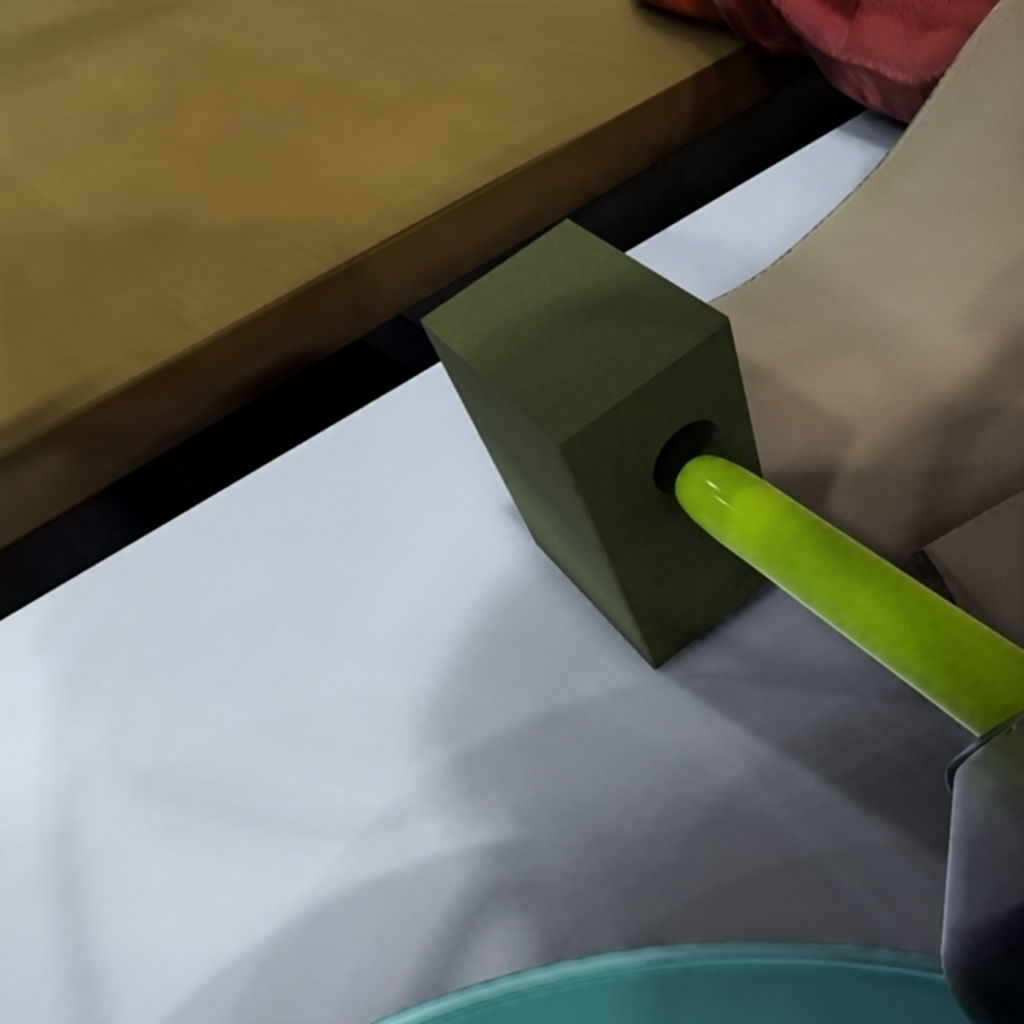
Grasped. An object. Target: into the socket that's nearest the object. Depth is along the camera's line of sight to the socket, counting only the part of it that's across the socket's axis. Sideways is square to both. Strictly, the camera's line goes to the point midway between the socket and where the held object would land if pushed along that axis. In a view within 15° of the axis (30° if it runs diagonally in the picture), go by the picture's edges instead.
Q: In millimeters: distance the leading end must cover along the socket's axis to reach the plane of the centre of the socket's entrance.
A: 1.3 mm
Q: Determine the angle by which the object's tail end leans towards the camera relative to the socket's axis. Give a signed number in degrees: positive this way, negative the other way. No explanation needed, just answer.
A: -1.8
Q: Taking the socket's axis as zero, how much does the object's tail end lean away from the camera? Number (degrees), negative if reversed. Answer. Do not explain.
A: +1.8
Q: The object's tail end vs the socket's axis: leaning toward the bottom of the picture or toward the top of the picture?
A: up
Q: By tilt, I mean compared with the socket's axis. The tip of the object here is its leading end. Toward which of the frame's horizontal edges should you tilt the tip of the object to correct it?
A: Toward the top edge
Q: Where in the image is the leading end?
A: (691, 476)
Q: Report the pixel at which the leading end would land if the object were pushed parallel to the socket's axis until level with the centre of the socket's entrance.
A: (686, 472)
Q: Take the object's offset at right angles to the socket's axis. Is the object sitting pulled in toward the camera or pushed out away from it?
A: Pushed out away from the camera, 2.2 mm.
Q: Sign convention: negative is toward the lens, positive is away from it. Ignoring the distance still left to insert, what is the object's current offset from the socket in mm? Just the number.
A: 2.2
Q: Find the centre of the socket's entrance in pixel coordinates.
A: (687, 457)
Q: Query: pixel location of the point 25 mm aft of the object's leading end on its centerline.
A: (807, 557)
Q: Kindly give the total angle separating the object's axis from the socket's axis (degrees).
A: 3.9
